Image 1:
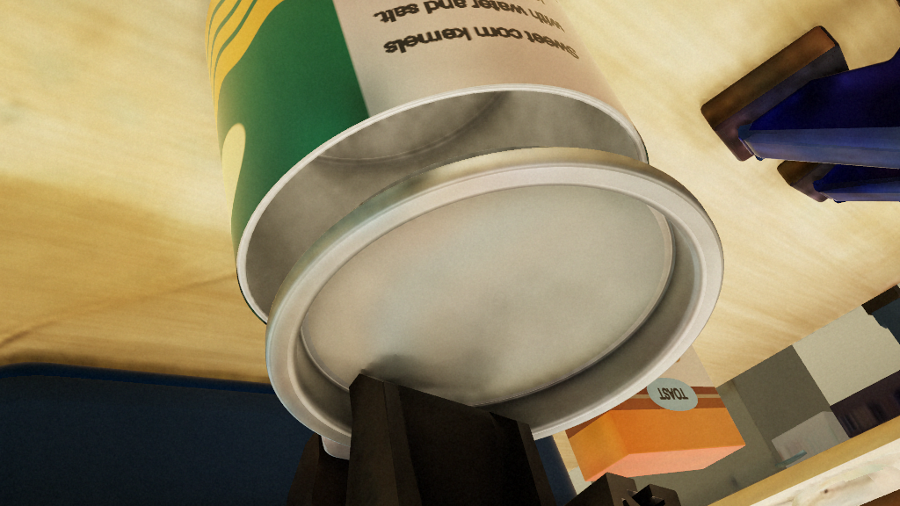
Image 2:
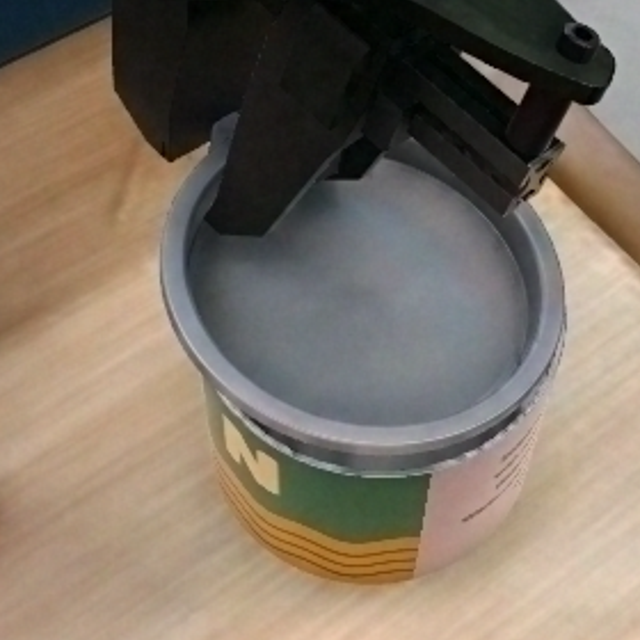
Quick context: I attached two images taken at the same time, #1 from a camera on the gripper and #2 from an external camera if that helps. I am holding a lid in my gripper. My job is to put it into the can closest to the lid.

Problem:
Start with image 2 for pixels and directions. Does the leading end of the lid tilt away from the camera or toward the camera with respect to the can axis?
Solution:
toward

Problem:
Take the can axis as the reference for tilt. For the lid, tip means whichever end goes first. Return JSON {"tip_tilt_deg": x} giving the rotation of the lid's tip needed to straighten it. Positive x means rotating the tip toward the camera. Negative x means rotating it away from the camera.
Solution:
{"tip_tilt_deg": -4}

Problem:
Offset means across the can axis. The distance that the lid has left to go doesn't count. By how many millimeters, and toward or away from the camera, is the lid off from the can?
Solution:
2.9 mm toward the camera.

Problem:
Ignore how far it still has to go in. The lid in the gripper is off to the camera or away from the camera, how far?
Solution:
To the camera, 2.9 mm.

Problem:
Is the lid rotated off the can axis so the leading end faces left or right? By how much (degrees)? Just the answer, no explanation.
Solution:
left, 9 degrees

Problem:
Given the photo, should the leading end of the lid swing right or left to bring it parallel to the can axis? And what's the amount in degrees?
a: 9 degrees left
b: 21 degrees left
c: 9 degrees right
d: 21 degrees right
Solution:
c
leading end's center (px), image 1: (488, 296)
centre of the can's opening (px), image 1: (452, 247)
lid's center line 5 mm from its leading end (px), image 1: (496, 322)
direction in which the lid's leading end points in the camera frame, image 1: [-0.20, -0.72, 0.67]
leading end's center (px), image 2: (359, 293)
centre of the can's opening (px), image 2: (382, 304)
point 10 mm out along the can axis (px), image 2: (384, 274)
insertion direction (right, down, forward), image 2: [-0.10, 0.57, 0.82]
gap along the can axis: 8.0 mm
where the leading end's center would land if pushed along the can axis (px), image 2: (358, 317)
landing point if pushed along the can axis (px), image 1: (473, 255)

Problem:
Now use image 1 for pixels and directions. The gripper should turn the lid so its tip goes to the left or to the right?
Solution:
So the tip goes to the left.

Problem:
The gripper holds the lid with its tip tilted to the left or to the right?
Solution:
The tip is tilted to the right.
